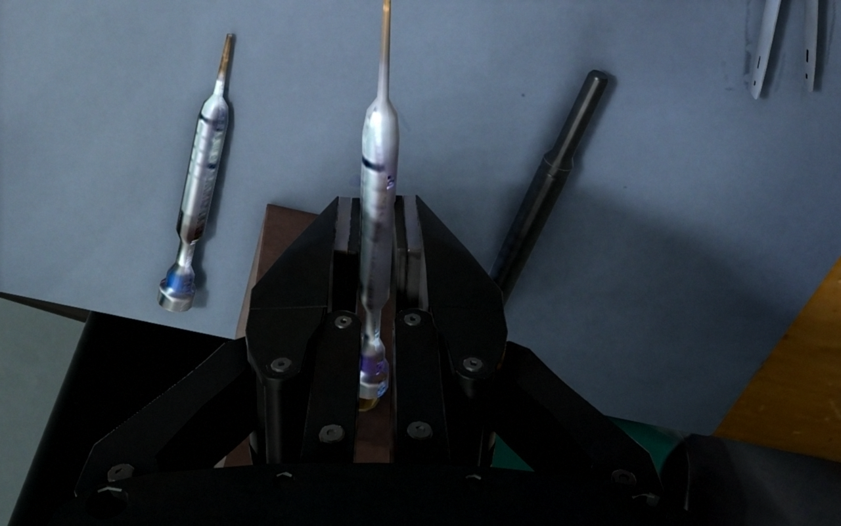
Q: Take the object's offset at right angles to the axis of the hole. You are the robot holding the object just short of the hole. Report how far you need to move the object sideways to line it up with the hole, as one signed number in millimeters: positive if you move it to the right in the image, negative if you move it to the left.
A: -2.9 mm
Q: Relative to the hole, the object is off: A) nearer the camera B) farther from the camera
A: B
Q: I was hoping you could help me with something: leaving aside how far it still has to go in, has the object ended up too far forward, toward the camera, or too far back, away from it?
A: back
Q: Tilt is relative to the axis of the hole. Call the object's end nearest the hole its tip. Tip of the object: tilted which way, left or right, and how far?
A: 12° to the right
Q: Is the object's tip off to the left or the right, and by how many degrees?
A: The right, 12°
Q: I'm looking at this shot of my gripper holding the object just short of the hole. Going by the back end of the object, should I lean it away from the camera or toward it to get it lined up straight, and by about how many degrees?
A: Away from the camera, 9°
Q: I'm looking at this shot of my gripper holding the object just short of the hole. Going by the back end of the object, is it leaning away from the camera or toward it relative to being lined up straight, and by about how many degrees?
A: Toward the camera, 9°
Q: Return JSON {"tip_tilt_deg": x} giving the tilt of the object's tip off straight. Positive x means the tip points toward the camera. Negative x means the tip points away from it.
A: {"tip_tilt_deg": -9}
